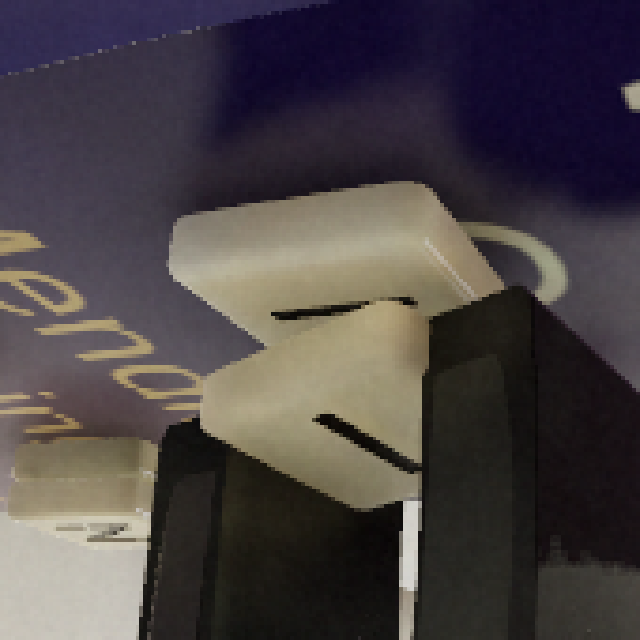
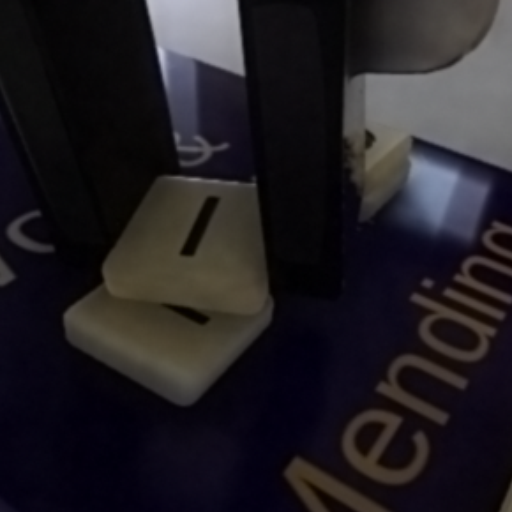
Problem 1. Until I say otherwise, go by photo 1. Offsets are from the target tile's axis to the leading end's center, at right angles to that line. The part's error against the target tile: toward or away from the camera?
Away
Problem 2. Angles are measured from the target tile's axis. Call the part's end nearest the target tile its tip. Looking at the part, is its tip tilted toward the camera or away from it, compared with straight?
away
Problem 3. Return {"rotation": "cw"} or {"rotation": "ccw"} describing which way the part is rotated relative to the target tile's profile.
{"rotation": "ccw"}
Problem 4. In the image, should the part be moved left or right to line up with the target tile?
Left
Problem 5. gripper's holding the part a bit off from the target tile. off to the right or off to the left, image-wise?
to the right
